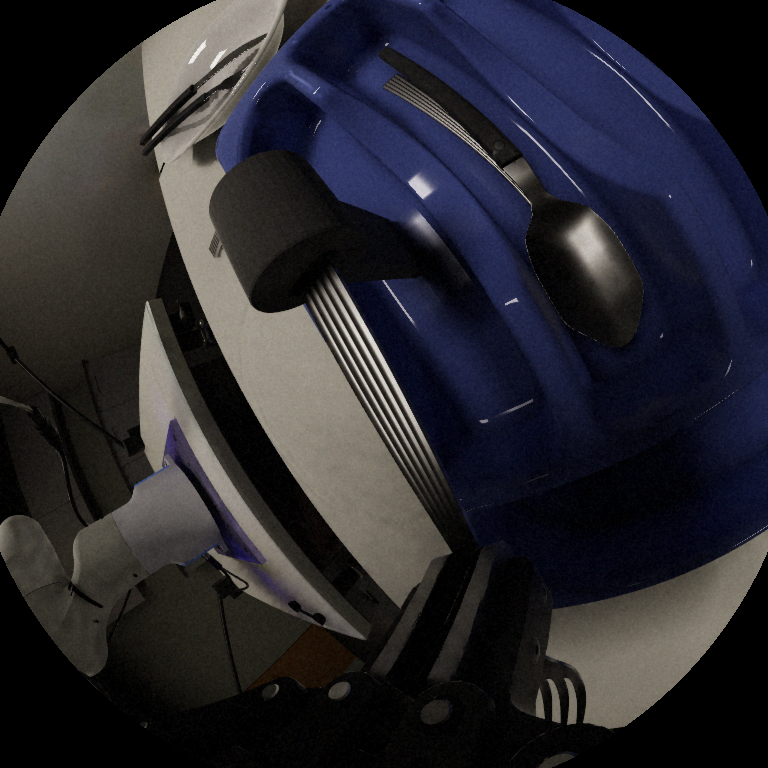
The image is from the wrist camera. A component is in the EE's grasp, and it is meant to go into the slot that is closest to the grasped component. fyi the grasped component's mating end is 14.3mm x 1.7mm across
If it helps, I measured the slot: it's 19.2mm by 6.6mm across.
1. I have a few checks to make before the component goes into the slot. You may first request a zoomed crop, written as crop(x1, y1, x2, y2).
crop(220, 230, 470, 480)
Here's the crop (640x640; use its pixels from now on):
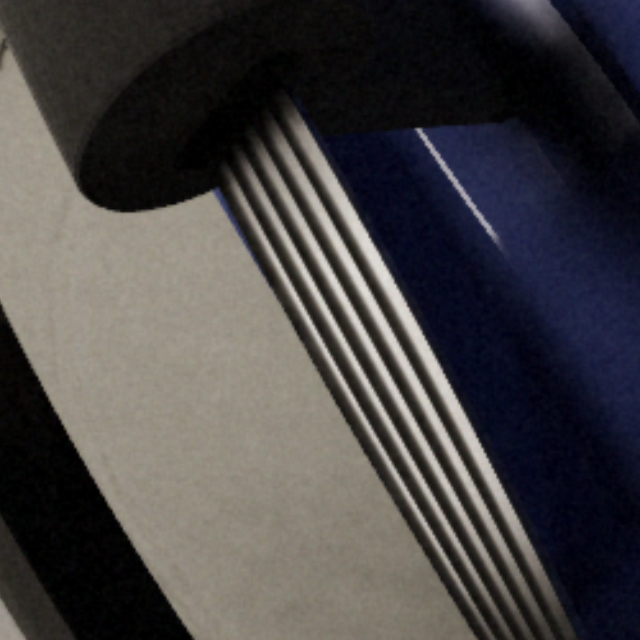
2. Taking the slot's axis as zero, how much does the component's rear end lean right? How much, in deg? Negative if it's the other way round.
-2.3
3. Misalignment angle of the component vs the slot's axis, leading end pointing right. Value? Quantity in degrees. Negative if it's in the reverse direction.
2.3
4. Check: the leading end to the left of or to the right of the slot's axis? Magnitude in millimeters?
0 mm
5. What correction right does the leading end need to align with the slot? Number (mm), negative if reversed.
0
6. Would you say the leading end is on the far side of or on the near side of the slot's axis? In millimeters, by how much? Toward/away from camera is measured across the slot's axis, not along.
1 mm to the far side
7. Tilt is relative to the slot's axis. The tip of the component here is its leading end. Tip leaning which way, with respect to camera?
Away from the camera.
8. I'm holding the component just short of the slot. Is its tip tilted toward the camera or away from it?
Away from the camera.
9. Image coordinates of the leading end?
(245, 125)
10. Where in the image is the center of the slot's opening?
(232, 113)
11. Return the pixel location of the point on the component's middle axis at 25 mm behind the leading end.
(356, 324)
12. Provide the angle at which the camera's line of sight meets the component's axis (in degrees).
56.7
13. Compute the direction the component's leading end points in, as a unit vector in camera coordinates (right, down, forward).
[-0.49, -0.86, 0.15]
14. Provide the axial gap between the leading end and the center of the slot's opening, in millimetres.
2
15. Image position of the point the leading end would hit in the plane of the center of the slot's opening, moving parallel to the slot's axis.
(237, 113)
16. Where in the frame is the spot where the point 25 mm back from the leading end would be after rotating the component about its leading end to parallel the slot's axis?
(369, 325)
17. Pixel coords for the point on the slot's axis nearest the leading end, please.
(239, 125)
